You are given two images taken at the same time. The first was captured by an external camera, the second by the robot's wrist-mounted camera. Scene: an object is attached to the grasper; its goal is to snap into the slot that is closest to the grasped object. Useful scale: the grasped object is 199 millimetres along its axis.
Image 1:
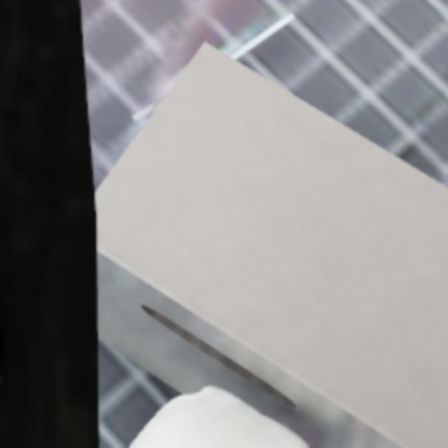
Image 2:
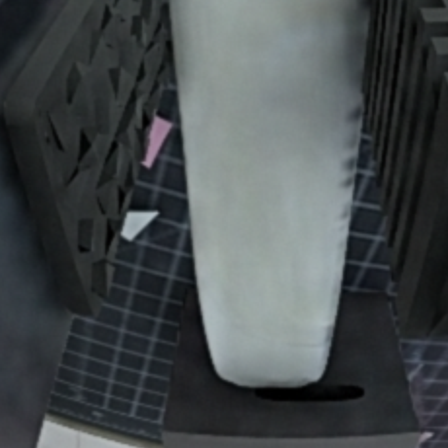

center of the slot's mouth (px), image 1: x=217, y=355
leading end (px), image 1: x=261, y=413
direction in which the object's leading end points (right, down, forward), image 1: [0.54, -0.67, 0.51]
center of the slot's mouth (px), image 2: x=309, y=393
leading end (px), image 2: x=269, y=384
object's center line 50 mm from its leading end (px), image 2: x=270, y=281
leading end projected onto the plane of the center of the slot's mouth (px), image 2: x=269, y=392
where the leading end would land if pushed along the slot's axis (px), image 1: x=275, y=392

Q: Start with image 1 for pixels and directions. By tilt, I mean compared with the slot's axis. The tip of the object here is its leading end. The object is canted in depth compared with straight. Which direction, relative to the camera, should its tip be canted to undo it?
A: Toward the camera

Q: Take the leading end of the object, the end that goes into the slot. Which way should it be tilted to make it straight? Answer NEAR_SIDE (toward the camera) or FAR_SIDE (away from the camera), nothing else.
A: NEAR_SIDE

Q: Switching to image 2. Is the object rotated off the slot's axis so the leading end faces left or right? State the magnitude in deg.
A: 0.0 deg

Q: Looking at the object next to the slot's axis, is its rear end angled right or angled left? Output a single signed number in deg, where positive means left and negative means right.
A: 0.0
